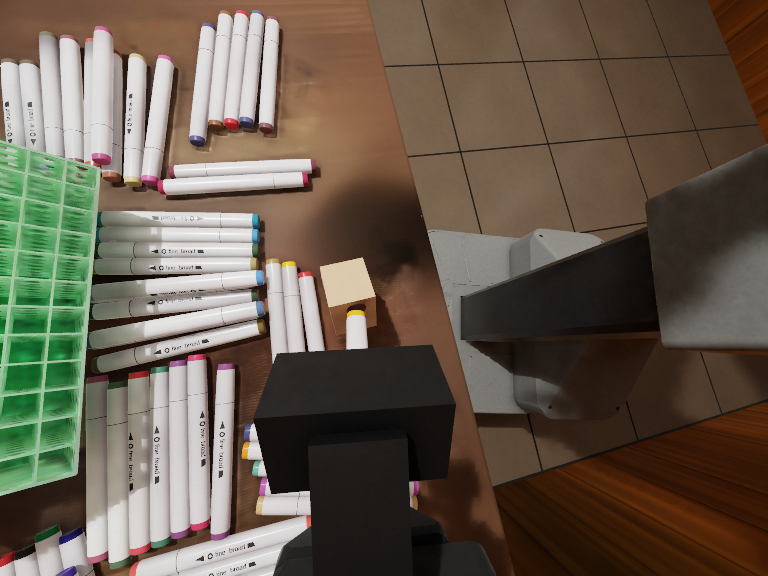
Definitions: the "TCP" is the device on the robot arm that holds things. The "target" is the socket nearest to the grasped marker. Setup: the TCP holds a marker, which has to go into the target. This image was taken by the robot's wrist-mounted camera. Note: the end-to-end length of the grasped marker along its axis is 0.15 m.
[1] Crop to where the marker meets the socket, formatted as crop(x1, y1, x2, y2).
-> crop(310, 260, 410, 360)
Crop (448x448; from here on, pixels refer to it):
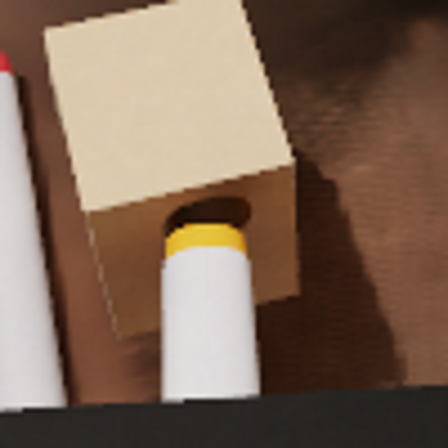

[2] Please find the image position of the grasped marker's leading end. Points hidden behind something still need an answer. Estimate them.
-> (205, 241)

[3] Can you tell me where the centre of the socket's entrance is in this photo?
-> (207, 220)

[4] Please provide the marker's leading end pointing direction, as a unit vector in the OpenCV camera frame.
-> [-0.09, -0.79, 0.60]

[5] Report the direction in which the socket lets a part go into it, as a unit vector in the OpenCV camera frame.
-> [-0.28, -0.78, 0.57]

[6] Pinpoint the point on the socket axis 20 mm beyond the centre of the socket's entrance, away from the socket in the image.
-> (233, 311)

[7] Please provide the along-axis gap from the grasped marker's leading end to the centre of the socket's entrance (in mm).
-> 6.6

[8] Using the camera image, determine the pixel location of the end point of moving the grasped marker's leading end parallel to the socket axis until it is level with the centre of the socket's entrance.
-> (197, 211)

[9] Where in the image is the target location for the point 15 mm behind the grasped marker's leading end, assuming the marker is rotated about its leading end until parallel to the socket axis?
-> (225, 311)

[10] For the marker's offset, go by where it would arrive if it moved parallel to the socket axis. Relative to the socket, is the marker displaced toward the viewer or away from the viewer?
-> Toward the viewer

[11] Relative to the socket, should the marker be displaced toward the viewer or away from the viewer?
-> Away from the viewer

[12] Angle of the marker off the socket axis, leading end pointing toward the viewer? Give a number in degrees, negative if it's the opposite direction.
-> -2

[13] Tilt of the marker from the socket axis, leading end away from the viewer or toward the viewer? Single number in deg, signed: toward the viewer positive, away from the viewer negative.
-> -2

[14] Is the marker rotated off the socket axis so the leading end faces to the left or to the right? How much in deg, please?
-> 11° right

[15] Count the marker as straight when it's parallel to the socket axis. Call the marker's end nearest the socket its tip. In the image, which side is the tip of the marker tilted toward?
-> Right
